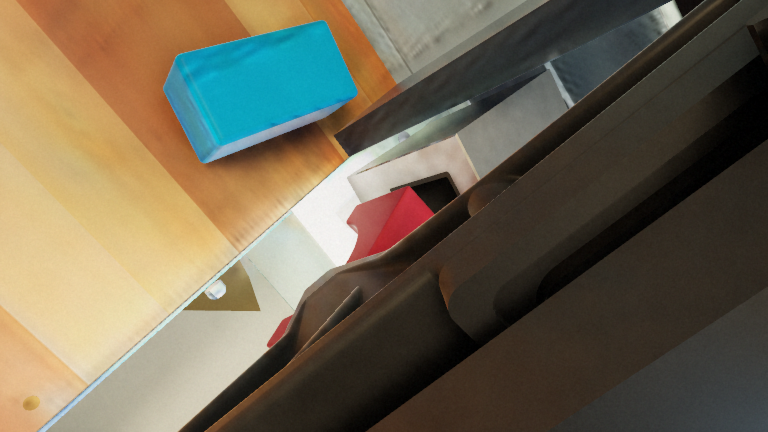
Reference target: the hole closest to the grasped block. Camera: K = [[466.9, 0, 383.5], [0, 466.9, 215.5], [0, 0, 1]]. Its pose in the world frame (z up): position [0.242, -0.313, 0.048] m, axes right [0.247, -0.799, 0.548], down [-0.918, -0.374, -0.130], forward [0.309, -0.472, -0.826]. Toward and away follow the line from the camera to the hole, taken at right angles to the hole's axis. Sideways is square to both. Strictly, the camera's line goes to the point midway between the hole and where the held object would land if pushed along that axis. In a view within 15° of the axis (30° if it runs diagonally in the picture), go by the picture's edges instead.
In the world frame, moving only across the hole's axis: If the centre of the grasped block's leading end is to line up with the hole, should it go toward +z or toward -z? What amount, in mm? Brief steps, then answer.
Move toward the bottom of the picture ≈ 6.9 mm, along [-0.57, -0.76, 0.30]
Move away from the viewer ≈ -1.2 mm, along [-0.18, -0.24, -0.95]
z: 6.9 × 0.3 + -1.2 × -0.95 = 3.2 mm
Final answer: 3.2 mm +z

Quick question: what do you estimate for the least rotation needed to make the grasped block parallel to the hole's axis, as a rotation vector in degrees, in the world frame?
[-5, -7, -17]

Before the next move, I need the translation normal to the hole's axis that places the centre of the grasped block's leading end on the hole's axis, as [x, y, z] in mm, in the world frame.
[-3.7, -4.9, 3.2]

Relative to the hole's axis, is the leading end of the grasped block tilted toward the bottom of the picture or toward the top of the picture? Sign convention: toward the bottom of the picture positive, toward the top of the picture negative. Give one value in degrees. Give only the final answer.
-19

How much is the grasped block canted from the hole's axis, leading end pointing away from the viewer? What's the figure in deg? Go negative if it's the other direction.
3

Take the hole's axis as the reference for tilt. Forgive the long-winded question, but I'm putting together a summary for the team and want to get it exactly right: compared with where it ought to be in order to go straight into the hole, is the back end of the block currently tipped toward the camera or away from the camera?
Toward

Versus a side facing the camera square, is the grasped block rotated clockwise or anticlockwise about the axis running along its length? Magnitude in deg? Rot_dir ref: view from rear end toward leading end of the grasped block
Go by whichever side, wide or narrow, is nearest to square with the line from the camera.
30° clockwise

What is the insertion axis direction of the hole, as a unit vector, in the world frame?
[0.80, -0.60, 0.00]

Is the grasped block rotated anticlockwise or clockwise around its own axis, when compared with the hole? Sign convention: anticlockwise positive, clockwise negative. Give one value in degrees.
-1

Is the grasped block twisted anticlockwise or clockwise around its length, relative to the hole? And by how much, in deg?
1° clockwise

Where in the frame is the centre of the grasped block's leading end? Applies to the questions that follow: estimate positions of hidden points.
[407, 223]

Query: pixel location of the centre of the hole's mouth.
[439, 222]

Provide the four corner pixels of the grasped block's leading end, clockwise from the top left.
[356, 204], [409, 183], [463, 243], [406, 256]

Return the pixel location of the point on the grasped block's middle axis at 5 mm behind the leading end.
[402, 233]

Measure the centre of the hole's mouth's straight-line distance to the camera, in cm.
17.2 cm

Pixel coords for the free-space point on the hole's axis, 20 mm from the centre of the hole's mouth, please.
[403, 252]

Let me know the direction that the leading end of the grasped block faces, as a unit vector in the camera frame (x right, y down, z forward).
[0.41, -0.71, 0.57]
